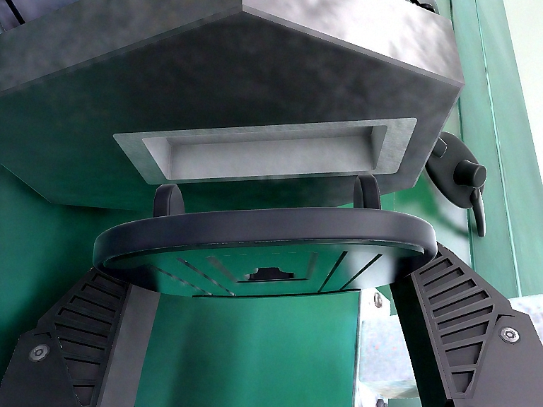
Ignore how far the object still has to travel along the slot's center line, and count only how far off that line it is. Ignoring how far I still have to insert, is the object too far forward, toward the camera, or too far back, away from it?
It's too far back.
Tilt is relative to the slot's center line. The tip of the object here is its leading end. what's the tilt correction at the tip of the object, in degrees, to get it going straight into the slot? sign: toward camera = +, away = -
-7.5°
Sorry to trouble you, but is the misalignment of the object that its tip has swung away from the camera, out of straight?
No
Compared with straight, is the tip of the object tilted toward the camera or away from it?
The tip is tilted 7.5° toward the camera.
